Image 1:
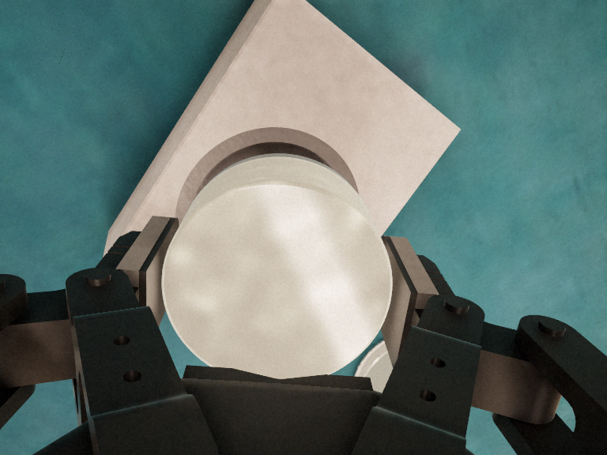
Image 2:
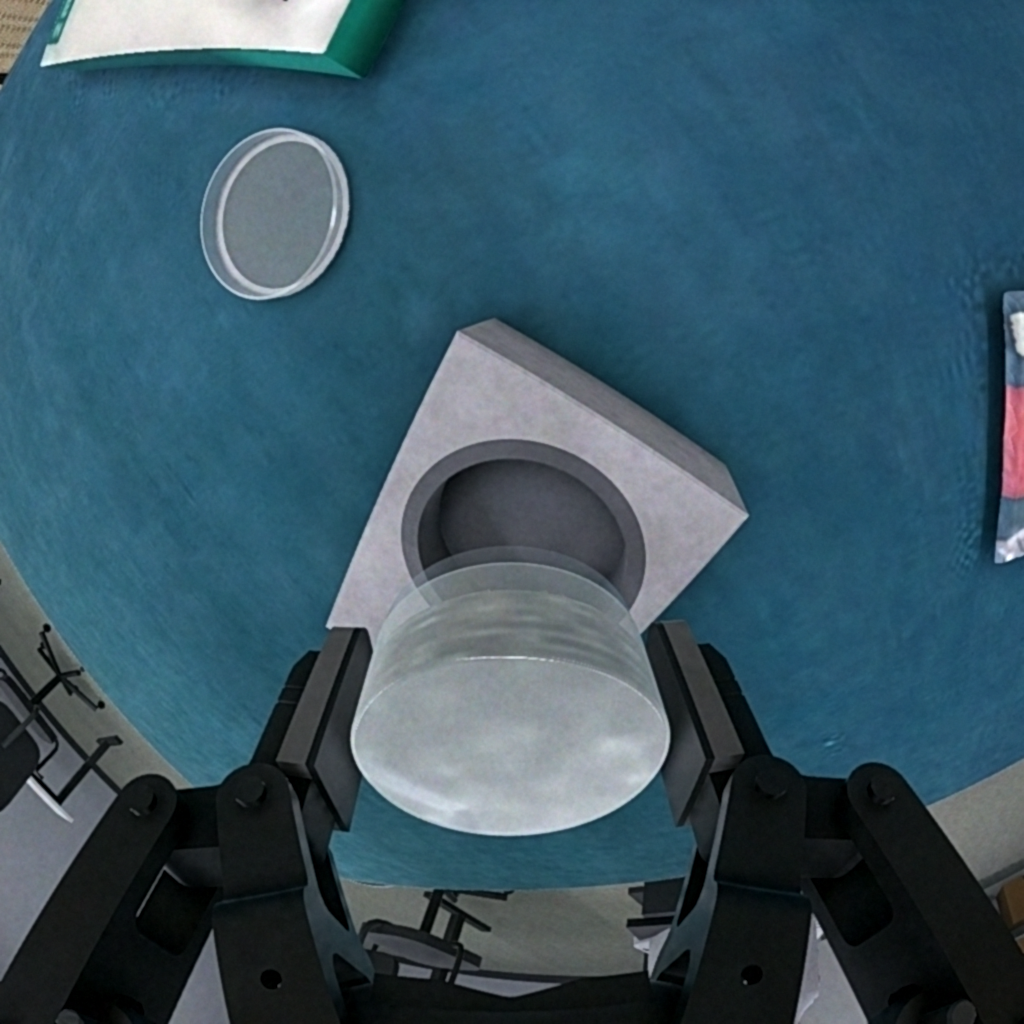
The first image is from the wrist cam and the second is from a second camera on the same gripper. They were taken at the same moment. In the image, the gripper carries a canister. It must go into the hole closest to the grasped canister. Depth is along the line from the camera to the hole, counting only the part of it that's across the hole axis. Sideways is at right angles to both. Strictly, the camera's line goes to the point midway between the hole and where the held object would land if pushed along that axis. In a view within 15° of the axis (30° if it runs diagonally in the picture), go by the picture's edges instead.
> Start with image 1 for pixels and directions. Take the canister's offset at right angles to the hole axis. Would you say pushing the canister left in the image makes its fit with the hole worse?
Yes
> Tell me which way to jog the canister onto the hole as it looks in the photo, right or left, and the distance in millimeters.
Right, 1 millimeter
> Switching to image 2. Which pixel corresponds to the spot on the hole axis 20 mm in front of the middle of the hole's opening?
[501, 604]
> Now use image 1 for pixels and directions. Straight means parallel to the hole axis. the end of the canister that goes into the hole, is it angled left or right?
right
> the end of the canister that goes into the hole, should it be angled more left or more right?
left
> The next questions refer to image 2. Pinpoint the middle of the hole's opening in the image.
[518, 559]
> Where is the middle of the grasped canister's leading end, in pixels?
[509, 653]
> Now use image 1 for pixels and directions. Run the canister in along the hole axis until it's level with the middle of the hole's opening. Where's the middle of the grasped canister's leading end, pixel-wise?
[260, 208]
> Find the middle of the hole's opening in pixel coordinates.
[271, 220]
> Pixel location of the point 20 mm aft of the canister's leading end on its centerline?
[278, 273]
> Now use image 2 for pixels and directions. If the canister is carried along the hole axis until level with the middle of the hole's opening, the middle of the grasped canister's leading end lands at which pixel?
[534, 575]
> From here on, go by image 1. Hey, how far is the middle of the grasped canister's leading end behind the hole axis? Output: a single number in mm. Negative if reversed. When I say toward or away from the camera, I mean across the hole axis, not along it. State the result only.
-6
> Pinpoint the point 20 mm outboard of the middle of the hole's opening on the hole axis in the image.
[283, 242]
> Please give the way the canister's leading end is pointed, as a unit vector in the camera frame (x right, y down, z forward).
[-0.03, -0.36, 0.93]
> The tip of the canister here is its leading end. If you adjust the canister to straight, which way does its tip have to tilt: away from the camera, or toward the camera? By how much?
Toward the camera, 7 degrees
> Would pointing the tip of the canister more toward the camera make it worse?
No
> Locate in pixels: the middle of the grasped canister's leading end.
[279, 244]
